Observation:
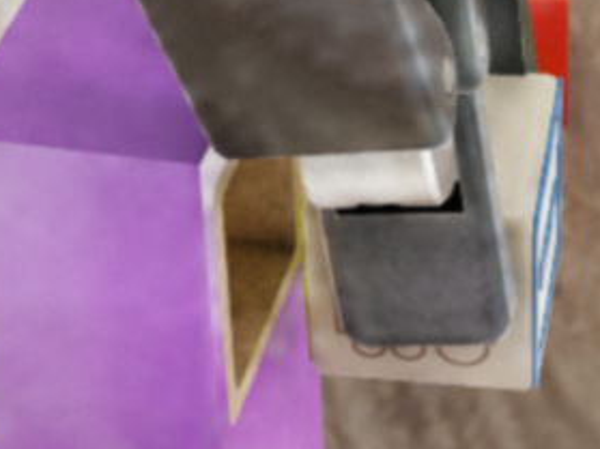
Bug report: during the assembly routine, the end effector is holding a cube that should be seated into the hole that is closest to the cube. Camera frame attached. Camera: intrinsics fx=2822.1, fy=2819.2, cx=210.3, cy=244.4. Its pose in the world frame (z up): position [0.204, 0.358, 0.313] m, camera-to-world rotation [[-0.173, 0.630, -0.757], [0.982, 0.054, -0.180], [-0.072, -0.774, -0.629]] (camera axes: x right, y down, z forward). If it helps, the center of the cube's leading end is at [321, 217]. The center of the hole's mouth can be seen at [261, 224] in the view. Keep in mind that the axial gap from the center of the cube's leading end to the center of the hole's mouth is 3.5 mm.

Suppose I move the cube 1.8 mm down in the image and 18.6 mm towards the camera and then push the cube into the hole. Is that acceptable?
Not yet. Tilt the cube's back end 2° down in the image and 3° towards the camera, pivoting on its leading end. Roll it 5° clockwise, as seen from its back end. Then make that move, and slide it straight in.

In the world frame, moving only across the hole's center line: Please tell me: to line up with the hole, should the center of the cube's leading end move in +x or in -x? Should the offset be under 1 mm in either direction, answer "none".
+x

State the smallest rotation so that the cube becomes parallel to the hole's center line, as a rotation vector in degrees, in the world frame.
[0, 0, -4]

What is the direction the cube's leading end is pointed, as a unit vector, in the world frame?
[-0.03, -1.00, 0.01]

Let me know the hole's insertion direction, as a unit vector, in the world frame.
[-0.10, -0.99, 0.00]

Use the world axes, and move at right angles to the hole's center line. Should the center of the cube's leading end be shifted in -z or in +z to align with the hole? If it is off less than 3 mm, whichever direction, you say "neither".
+z
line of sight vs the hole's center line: 76°
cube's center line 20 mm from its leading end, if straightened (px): [468, 235]
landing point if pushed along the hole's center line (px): [296, 214]
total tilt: 4°
